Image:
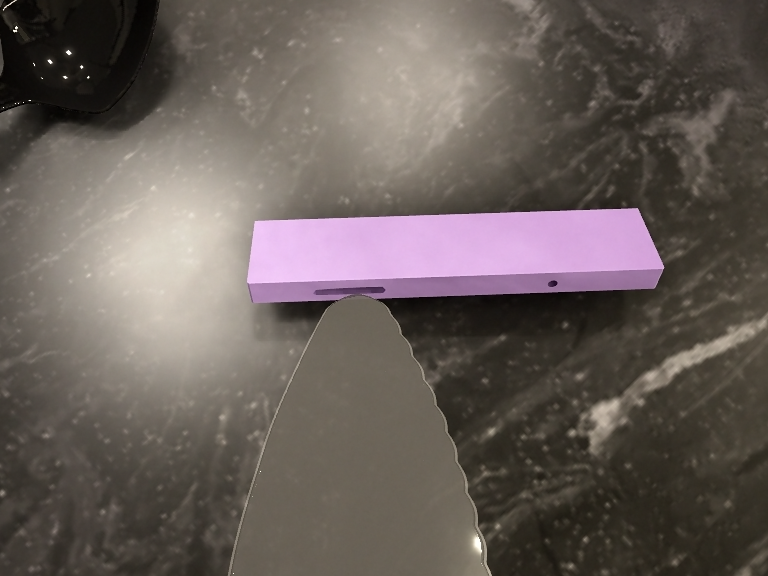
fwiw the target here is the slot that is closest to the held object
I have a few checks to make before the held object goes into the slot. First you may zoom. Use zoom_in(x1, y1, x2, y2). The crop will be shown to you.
zoom_in(190, 180, 550, 540)
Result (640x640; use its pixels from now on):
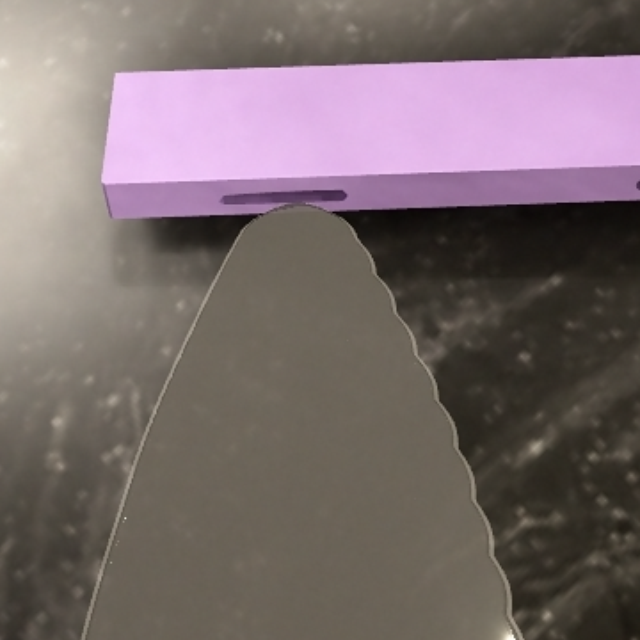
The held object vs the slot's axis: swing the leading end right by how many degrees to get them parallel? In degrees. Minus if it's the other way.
0
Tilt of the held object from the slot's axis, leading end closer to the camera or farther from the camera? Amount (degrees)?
0 degrees
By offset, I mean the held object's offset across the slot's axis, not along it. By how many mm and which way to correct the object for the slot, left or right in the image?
2.3 mm left
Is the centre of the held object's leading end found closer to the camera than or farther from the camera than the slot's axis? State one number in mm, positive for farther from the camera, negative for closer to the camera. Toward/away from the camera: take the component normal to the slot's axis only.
-8.5
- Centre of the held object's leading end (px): x=296, y=201
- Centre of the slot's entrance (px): x=283, y=197
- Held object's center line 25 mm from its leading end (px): x=297, y=317
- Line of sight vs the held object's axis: 49 degrees
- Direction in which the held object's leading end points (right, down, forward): [-0.04, -0.75, 0.66]
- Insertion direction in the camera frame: [-0.04, -0.74, 0.67]
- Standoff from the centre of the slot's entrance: 8.7 mm
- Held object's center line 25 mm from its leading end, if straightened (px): x=298, y=316
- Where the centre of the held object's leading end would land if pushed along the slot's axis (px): x=295, y=166
